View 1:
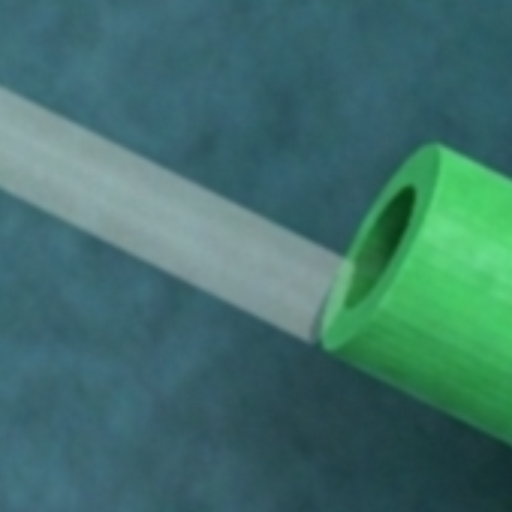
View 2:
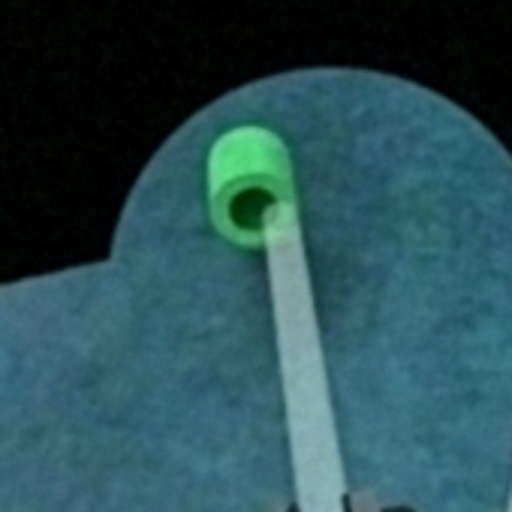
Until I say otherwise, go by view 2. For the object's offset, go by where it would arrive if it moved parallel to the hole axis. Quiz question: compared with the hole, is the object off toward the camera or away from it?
Away from it
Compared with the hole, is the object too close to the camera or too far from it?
Too far
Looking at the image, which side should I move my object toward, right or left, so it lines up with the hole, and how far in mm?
Left, 8.0 mm
